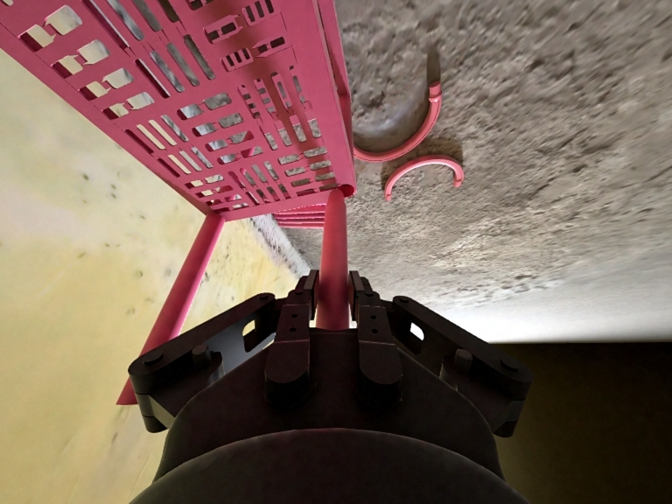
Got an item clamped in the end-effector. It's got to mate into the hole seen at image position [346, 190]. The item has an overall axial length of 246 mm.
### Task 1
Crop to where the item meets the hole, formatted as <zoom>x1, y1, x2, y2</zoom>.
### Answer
<zoom>290, 160, 390, 260</zoom>
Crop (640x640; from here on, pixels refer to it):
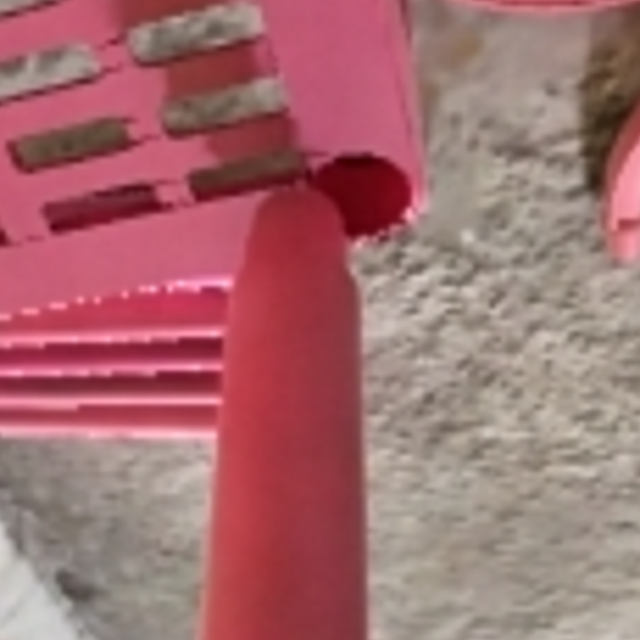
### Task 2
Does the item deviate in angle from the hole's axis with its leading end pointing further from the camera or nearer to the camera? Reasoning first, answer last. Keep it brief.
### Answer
Leading end at (297, 226)
50 mm back along its center line: (292, 393)
If it were straight, that would be at (292, 425)
The difference has a component of 28.9 px nearer to the camera
At about 3.73 px/mm, that's 28.9 / 3.73 = 7.7 mm
Its tail end leans asin(7.7 / 50) = 9° that way, so its leading end points further from the camera
Answer: further
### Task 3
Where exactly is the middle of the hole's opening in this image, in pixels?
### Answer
(358, 197)
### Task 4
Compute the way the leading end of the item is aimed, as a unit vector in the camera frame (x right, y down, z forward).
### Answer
[0.02, -0.76, 0.65]
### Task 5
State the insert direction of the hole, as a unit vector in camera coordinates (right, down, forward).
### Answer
[0.02, -0.85, 0.53]
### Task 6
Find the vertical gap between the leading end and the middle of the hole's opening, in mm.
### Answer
5.0 mm
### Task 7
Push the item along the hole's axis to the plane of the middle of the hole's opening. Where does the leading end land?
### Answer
(297, 209)
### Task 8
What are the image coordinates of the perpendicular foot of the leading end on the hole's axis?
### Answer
(359, 214)
